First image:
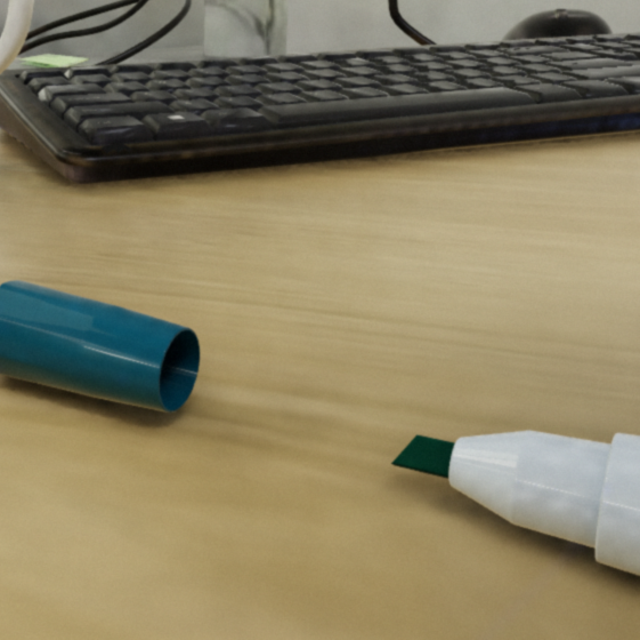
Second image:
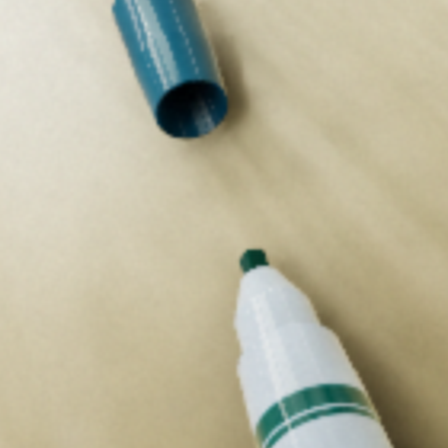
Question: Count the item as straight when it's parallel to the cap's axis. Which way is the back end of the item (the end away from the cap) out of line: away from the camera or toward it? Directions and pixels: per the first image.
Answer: Toward it
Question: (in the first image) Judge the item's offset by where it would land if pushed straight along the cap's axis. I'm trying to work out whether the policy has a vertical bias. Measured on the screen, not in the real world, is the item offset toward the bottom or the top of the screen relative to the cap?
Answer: Bottom
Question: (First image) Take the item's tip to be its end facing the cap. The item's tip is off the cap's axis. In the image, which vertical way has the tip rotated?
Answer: Down
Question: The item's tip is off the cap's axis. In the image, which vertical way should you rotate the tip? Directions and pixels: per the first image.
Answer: Up
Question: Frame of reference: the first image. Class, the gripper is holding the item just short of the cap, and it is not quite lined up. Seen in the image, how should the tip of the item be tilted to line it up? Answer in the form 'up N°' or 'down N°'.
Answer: up 2°
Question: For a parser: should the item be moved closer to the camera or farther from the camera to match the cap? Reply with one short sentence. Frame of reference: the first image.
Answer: It should be moved closer to the camera.
